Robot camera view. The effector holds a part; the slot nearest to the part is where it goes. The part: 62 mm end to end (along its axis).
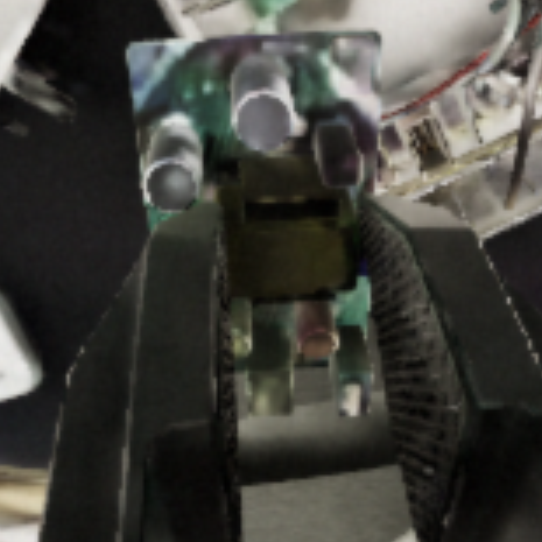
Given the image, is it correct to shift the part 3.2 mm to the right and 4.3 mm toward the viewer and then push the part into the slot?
Not yet. Tilt the part's rear end 8 degrees to the left and 4 degrees away from the viewer, pivoting on its leading end. Then make that move, and slide it straight in.
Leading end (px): [270, 394]
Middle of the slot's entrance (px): [300, 442]
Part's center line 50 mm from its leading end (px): [261, 133]
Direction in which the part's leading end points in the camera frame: [0.04, 0.86, 0.51]
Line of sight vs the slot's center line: 43 degrees
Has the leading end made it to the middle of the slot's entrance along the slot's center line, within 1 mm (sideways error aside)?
No
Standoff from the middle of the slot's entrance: 9.4 mm
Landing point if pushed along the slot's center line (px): [279, 430]
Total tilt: 9 degrees
